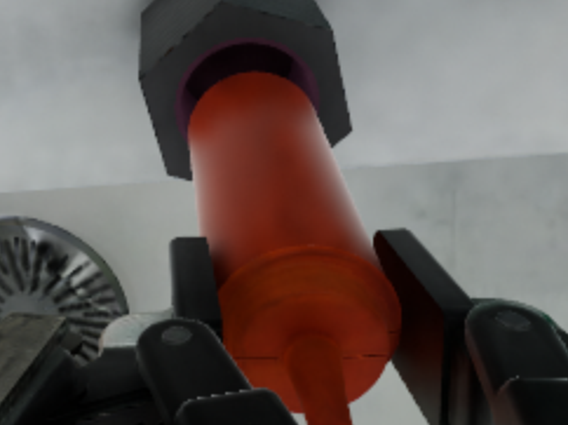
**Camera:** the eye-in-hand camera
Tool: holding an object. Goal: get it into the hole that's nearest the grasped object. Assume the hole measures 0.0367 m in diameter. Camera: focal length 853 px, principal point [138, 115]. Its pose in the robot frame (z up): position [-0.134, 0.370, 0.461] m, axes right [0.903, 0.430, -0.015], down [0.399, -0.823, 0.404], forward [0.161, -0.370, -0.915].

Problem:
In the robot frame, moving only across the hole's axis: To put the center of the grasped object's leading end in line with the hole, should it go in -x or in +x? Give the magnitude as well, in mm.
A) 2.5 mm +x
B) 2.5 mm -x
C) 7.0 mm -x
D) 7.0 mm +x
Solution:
B

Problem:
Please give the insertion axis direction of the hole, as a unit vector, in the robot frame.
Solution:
[0.00, 0.00, -1.00]

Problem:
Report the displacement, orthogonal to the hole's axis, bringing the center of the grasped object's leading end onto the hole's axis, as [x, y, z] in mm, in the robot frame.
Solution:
[-2.5, 3.3, 0.0]

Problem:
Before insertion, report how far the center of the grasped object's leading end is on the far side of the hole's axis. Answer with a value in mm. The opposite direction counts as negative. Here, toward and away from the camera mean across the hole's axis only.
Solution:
4.1

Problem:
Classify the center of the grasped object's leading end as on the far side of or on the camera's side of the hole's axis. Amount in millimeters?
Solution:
4.1 mm to the far side

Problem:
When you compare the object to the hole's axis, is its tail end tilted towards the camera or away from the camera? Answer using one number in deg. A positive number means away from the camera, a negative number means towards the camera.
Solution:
0

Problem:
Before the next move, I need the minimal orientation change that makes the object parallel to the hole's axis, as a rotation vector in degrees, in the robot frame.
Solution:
[0, 0, 0]

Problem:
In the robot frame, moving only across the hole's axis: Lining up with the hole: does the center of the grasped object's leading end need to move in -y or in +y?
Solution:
+y

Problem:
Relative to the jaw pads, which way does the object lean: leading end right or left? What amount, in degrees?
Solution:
2 degrees right

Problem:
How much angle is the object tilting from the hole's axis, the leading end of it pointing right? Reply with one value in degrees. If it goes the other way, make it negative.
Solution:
0

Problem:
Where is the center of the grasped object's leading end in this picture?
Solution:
[252, 130]

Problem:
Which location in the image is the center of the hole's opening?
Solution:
[246, 106]

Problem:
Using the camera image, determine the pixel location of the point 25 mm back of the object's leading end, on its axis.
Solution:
[263, 173]

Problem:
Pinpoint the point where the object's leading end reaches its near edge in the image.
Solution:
[237, 72]

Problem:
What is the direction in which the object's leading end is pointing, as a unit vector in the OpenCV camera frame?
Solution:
[0.01, -0.41, 0.91]

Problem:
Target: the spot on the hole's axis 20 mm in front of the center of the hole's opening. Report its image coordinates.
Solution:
[254, 136]

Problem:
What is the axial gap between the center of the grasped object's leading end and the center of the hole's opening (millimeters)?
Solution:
7.3

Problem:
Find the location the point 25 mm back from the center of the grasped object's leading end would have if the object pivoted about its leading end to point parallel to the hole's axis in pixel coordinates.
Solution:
[263, 173]

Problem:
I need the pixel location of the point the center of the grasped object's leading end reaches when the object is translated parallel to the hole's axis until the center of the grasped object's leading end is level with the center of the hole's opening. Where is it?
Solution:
[249, 119]

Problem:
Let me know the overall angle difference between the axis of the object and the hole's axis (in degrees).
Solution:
0
